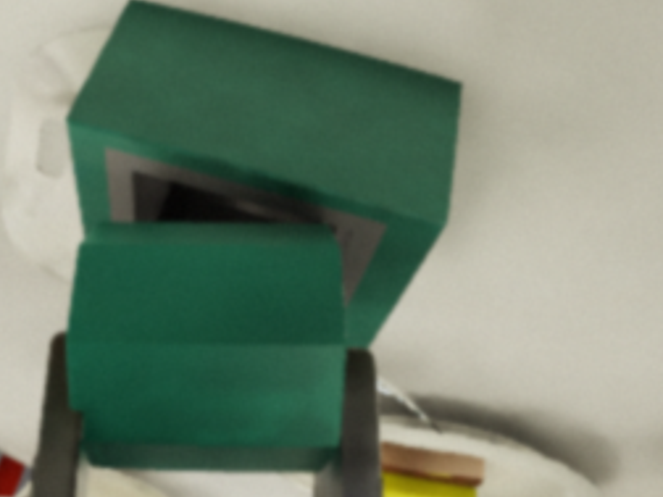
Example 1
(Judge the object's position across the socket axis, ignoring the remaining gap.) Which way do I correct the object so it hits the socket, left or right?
right

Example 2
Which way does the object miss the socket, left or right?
left

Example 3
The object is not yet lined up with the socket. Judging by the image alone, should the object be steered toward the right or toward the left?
Toward the right

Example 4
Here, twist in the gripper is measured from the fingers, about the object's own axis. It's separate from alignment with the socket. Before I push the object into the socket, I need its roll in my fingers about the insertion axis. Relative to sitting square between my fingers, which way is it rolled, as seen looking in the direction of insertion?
Counterclockwise

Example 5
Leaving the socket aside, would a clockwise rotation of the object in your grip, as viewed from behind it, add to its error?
No

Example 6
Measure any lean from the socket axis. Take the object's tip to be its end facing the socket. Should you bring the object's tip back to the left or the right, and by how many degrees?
The right, 14°

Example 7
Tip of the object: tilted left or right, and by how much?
Left by 14°

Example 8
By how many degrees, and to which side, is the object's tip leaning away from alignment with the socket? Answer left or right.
14 degrees, left

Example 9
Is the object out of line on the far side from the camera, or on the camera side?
On the camera side, 11.3 mm.

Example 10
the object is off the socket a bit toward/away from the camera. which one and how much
toward, 11.3 mm

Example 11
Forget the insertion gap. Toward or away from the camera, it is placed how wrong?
Too much toward the camera

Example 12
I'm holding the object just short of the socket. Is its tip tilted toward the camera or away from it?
Away from the camera.

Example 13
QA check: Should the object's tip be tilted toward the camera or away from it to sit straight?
The tip should be tilted 3° toward the camera.

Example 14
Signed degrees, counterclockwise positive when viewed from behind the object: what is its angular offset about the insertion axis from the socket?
+5

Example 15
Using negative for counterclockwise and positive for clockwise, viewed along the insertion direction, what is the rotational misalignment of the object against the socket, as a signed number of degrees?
-5°
